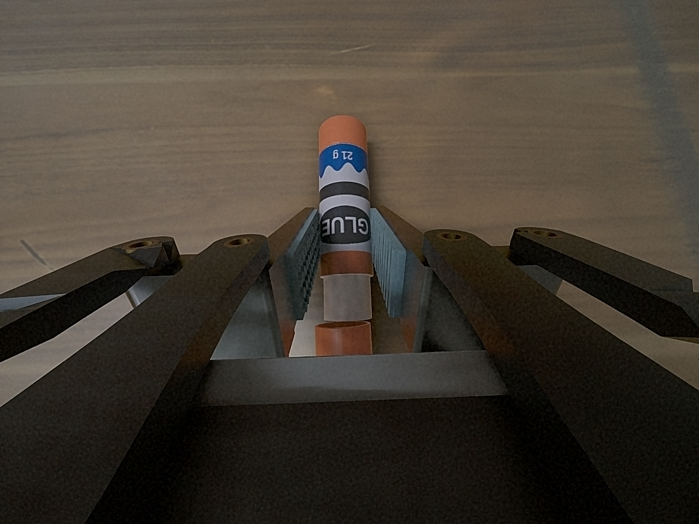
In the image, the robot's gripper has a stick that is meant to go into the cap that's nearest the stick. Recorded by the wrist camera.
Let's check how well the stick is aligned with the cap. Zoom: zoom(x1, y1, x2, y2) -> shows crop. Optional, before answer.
zoom(240, 150, 460, 370)
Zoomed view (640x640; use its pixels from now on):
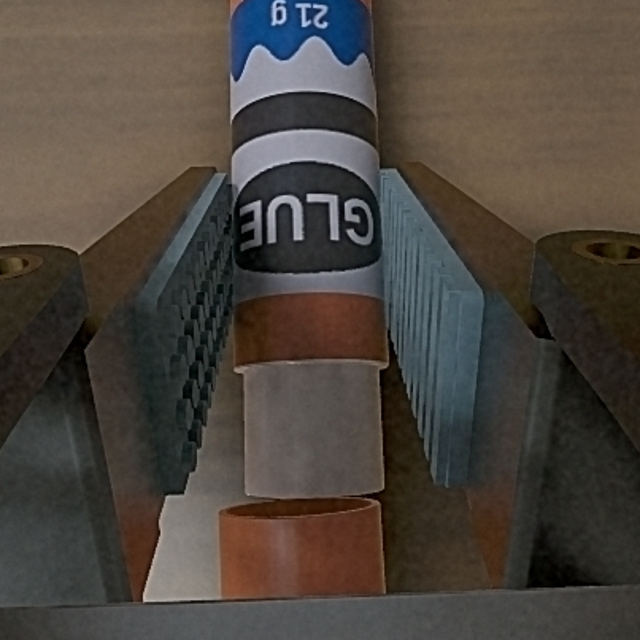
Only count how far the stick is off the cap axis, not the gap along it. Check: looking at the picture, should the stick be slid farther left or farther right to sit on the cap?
Farther left
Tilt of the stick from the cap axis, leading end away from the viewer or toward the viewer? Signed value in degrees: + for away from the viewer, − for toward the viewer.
1
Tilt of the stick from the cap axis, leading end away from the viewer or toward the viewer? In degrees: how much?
Away, 1°
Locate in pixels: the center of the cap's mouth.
(299, 506)
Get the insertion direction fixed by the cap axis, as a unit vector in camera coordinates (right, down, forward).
[0.05, 0.98, -0.17]
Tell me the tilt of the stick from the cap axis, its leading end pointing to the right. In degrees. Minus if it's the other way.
-1
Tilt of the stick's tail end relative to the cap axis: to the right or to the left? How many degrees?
Right, 1°
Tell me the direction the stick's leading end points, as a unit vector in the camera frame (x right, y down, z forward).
[0.03, 0.99, -0.15]
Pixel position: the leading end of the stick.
(314, 490)
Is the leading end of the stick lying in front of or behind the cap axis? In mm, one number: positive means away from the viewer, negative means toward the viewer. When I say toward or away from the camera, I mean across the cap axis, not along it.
1.5
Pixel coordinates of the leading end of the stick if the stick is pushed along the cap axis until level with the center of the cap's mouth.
(315, 504)
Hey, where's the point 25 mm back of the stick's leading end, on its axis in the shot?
(310, 339)
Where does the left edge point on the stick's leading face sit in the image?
(245, 492)
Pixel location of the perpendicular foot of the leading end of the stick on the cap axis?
(298, 491)
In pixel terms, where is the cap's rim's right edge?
(371, 502)
